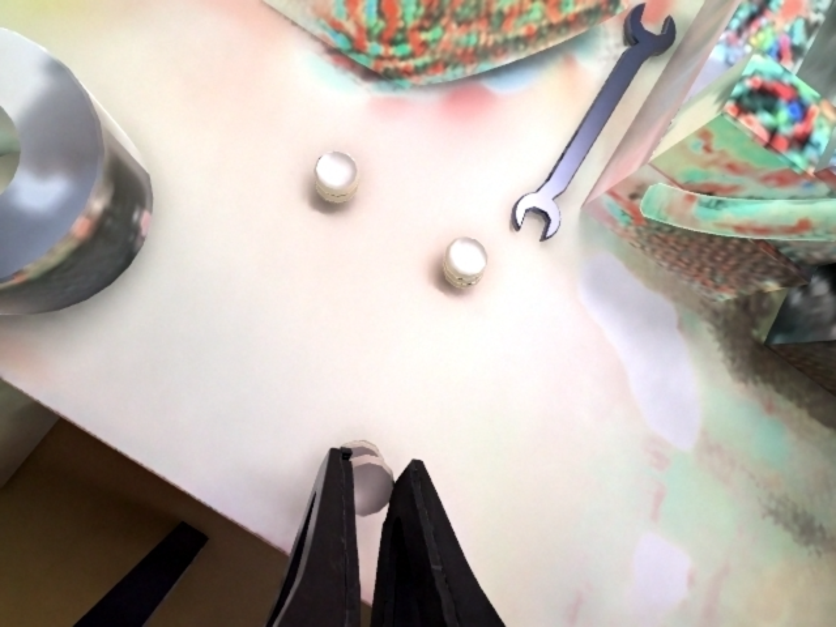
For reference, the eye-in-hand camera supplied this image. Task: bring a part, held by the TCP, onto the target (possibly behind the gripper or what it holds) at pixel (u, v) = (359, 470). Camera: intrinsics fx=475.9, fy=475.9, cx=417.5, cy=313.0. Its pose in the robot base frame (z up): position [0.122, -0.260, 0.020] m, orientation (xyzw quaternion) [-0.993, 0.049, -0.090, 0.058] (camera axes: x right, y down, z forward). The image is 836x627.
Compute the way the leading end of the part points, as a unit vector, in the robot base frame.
[-0.10, 0.18, -0.98]

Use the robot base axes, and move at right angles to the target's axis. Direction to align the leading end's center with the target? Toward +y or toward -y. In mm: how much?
0.1 mm -y

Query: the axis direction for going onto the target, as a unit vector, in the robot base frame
[0.00, 0.00, -1.00]
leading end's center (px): (363,482)
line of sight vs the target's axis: 11 deg
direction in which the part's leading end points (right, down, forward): [-0.29, -0.05, 0.96]

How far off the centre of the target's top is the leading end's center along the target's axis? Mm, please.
Unclear when looking along the axis: probably 16 to 33 mm. A look from the side would settle it.
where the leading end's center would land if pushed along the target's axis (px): (359,469)
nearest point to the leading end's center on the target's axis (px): (362,483)
